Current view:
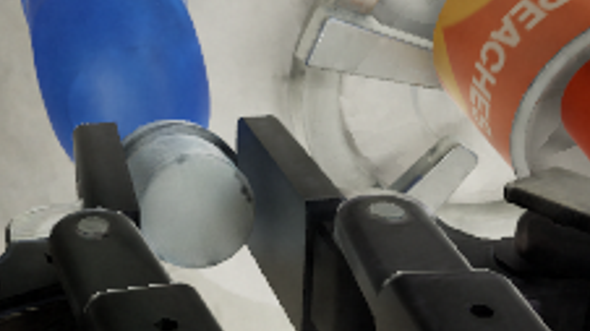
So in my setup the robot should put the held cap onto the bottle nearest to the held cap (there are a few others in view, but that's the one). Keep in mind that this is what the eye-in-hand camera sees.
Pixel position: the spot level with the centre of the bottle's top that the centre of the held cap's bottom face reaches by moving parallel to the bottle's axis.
(146, 103)
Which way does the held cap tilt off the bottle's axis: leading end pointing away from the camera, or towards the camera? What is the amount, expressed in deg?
18.8 deg away
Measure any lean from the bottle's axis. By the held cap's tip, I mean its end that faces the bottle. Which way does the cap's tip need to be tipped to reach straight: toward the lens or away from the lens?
Toward the lens, by 18.8°.
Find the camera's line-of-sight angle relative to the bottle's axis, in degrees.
26.7
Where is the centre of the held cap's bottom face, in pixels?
(169, 187)
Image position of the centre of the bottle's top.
(134, 130)
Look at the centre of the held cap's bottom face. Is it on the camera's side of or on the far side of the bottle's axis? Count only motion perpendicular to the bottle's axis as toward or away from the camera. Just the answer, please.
Camera's side
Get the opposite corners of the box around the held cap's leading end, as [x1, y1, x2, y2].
[100, 119, 237, 254]
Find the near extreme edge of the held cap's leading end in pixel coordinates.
(150, 122)
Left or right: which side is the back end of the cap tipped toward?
Right
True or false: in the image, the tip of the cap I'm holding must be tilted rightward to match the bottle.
True
